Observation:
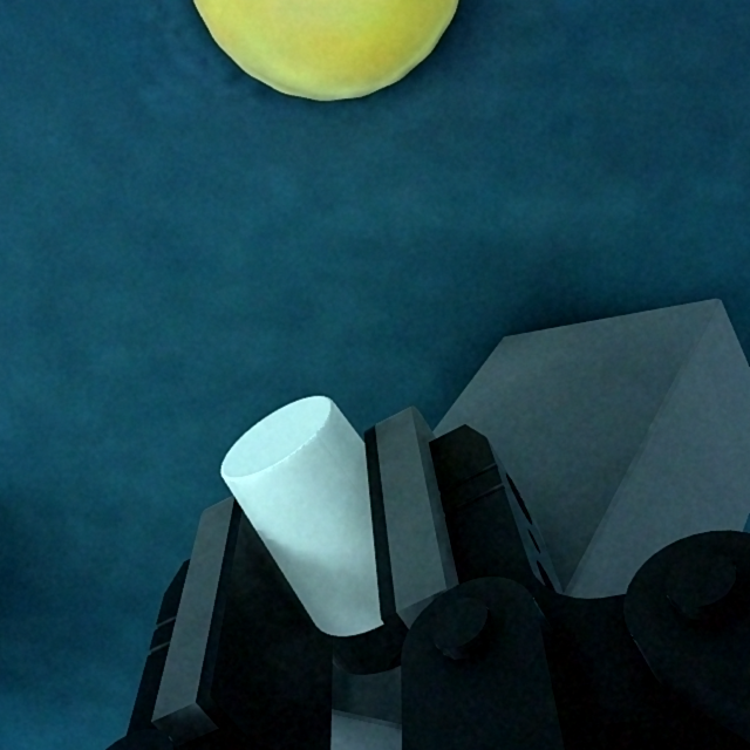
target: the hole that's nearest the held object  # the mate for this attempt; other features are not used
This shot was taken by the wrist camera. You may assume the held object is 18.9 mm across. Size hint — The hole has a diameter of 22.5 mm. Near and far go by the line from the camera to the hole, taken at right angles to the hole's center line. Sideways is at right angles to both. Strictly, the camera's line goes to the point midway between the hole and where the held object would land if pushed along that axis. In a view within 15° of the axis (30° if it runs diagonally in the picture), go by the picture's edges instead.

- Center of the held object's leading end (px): [376, 580]
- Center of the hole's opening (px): [396, 609]
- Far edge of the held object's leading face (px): [356, 550]
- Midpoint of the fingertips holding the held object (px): [348, 540]
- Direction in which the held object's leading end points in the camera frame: [0.49, 0.79, 0.35]
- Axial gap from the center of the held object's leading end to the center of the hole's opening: 9.1 mm
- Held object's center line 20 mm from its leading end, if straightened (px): [295, 463]
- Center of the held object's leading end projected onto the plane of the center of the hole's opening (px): [409, 629]
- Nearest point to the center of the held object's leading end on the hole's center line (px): [363, 561]
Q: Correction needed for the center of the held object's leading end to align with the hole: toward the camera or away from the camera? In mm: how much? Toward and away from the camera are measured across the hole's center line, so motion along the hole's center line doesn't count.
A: Away, 5.7 mm
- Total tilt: 0.5 degrees
